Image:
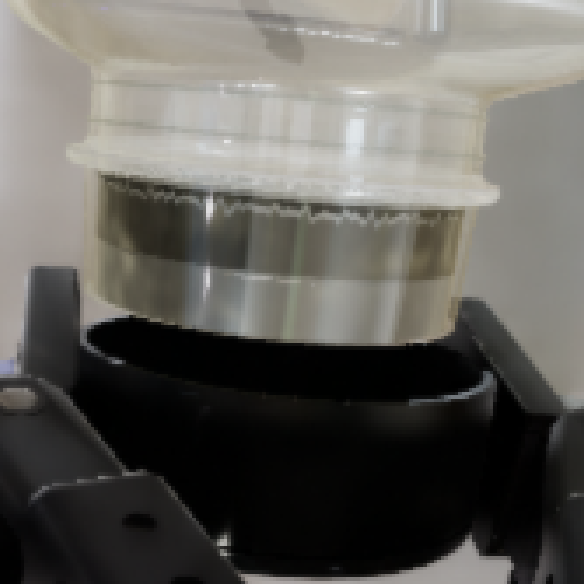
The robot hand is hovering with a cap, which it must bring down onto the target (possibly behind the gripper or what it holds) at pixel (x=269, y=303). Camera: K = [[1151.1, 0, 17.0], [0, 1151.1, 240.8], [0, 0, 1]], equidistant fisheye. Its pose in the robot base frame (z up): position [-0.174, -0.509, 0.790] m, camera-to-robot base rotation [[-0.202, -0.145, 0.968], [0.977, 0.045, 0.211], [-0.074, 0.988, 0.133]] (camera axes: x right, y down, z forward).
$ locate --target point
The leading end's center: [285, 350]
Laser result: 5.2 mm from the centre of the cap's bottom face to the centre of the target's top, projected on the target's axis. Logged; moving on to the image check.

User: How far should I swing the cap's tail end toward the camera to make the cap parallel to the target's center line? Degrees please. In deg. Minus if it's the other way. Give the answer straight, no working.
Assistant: -1
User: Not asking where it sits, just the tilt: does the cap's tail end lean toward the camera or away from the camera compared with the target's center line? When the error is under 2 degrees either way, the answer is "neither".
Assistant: neither
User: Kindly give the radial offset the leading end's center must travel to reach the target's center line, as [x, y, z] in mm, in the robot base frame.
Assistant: [4.1, -1.1, 0.0]
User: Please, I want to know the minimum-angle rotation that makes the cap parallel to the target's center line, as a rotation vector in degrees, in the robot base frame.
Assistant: [0, 1, 0]
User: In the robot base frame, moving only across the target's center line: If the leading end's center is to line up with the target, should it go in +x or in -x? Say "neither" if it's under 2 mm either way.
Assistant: +x
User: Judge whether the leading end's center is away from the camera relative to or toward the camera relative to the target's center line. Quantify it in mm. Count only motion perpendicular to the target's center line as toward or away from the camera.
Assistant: Hard to tell from this view: probably between 6.0 mm toward and 6.0 mm away. I'd look again from closer, or from another side.
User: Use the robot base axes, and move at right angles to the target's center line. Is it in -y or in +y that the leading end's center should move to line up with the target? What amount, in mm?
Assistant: -y, 1.1 mm
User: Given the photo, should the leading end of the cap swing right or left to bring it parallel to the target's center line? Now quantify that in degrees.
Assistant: 0 degrees
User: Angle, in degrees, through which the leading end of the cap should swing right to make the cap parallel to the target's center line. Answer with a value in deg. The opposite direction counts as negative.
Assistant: 0
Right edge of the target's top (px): [454, 323]
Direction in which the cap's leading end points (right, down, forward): [0.07, -0.99, -0.12]
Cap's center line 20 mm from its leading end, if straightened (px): [266, 497]
